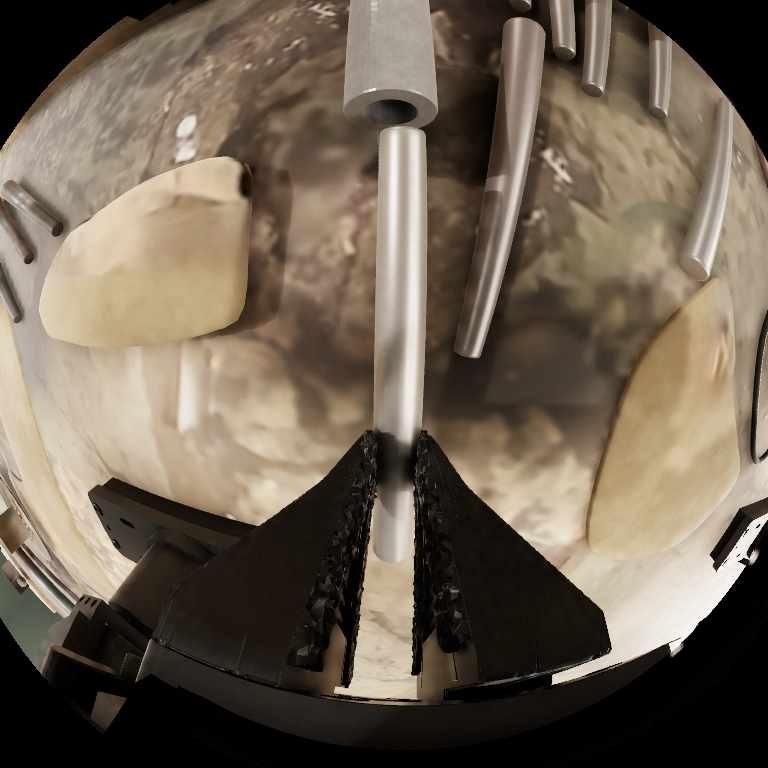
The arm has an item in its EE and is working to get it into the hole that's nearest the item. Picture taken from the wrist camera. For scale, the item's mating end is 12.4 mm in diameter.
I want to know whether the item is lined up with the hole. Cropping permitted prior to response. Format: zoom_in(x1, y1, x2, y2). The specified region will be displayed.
zoom_in(260, 70, 500, 310)
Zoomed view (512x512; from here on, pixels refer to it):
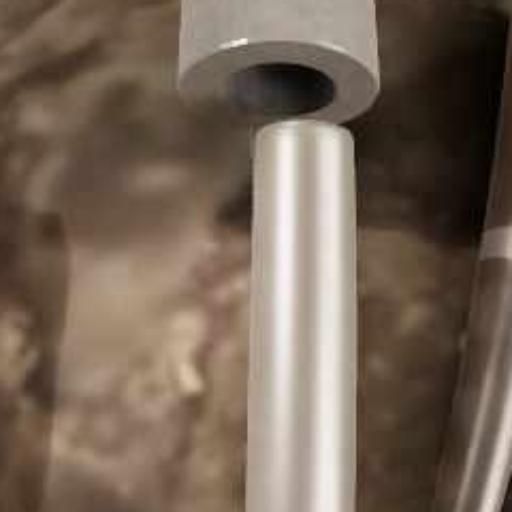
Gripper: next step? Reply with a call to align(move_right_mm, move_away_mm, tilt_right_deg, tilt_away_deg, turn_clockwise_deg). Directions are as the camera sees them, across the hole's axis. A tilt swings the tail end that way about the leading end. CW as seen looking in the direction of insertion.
align(-2.8, 2.1, 0, -11, 0)
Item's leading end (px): (304, 130)
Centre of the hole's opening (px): (278, 91)
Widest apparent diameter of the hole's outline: 118 px
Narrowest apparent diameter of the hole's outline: 54 px
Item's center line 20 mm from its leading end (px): (303, 300)
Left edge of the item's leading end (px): (255, 130)
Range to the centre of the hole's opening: 8.4 cm
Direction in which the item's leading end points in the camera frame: [0.00, -0.87, -0.50]
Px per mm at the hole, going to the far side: 4.1
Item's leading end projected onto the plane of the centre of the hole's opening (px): (303, 82)
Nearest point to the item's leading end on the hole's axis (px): (278, 139)
